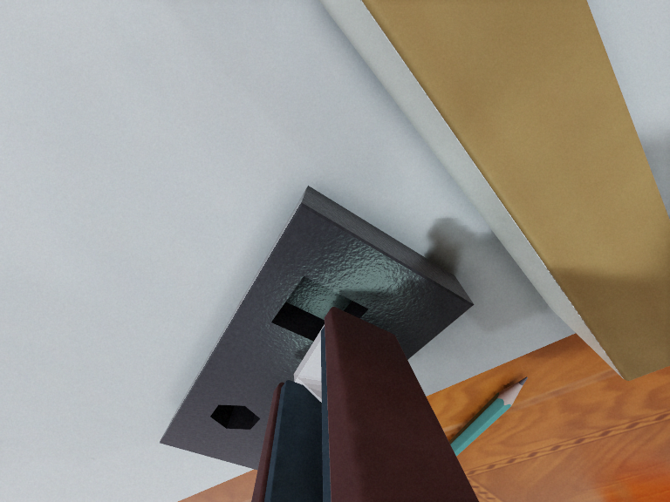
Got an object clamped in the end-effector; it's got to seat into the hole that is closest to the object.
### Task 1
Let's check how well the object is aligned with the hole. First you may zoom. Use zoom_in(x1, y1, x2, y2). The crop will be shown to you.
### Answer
zoom_in(200, 230, 410, 440)
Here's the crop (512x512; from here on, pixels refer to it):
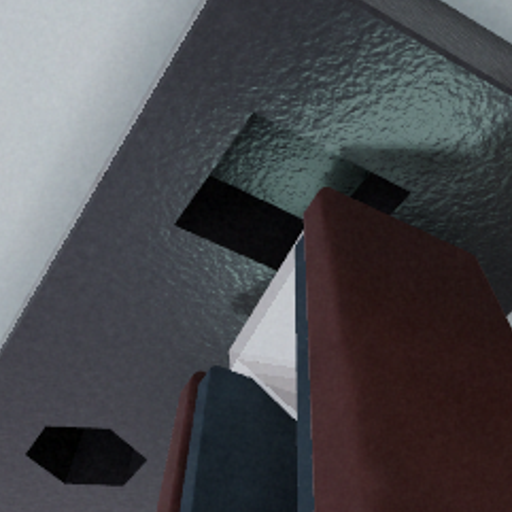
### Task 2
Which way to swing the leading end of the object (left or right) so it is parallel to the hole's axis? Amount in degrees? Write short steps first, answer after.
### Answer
Leading end at [343, 307]
10 mm back along its center line: [364, 378]
If it were straight, that would be at [343, 382]
The difference has a component of 21.2 px right
At about 8.87 px/mm, that's 21.2 / 8.87 = 2.4 mm
Its rear end leans asin(2.4 / 10) = 14° that way, so its leading end points left
Final answer: Right, 14°
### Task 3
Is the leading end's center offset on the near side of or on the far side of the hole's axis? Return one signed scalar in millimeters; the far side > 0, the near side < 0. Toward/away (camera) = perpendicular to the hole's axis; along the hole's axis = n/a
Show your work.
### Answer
Leading end at [343, 307], hole at [289, 209]
Gap along the axis ≈ 7.1 mm
Pushed straight in, it lands at [343, 262]
Its miss has a component of 51.4 px to the far side
Scale that way ≈ 5.43 px/mm
Offset = 51.4 / 5.43 = 9.5 mm
Final answer: 9.5
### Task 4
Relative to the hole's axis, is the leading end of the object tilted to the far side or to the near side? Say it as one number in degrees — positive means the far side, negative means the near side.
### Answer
3
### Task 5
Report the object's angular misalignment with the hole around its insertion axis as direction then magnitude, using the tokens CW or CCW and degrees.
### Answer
CCW 4
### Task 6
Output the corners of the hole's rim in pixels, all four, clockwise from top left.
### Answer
[253, 111], [411, 192], [320, 289], [173, 225]
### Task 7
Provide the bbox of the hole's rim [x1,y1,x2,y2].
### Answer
[173, 111, 411, 289]
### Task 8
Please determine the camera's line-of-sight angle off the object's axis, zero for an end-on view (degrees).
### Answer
52°
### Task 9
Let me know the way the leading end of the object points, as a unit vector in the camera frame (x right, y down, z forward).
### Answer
[-0.22, -0.45, 0.86]
